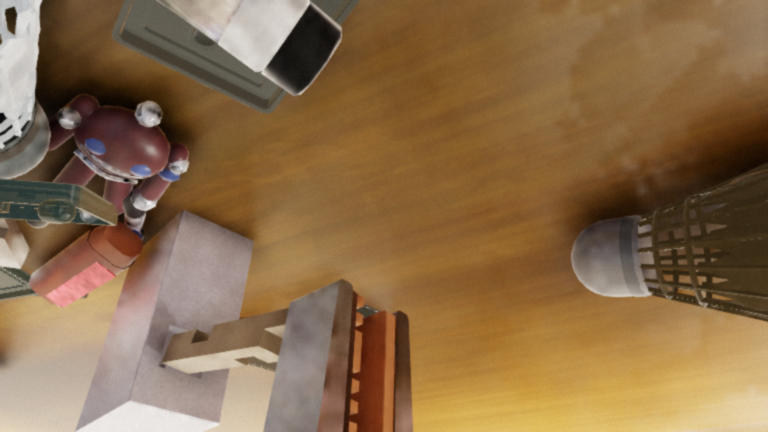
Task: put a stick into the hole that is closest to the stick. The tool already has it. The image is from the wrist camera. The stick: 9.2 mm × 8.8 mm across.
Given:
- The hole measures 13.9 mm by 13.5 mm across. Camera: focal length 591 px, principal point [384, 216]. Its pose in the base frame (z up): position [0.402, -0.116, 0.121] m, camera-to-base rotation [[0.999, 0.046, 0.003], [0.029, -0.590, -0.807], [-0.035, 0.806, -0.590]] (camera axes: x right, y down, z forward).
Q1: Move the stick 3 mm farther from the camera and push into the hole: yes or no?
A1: No. Tilt the stick's tail end 10.0° up in the image and 4.2° farther from the camera, pivoting on its leading end. Roll it 4.2° counterclockwise, as seen from its tail end. Then make that move, and guide it straight in.
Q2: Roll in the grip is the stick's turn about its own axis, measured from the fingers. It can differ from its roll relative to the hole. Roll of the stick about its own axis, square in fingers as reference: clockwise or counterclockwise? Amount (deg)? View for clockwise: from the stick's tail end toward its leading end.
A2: clockwise, 2.6°
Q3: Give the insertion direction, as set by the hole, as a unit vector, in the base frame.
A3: [-0.65, -0.76, 0.00]
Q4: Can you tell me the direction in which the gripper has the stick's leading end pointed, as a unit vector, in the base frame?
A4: [-0.69, -0.70, -0.17]
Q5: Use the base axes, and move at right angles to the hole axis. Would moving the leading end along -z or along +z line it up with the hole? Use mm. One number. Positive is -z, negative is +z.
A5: 2
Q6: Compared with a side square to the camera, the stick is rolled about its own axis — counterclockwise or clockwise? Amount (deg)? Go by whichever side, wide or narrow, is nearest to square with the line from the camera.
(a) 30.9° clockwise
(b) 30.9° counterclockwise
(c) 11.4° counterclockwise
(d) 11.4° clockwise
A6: a
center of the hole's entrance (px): [185, 351]
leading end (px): [180, 354]
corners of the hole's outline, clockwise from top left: [169, 324], [210, 338], [201, 379], [158, 366]
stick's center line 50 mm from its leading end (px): [277, 336]
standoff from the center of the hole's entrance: 2 mm
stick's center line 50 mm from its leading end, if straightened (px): [271, 299]
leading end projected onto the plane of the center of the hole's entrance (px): [177, 356]
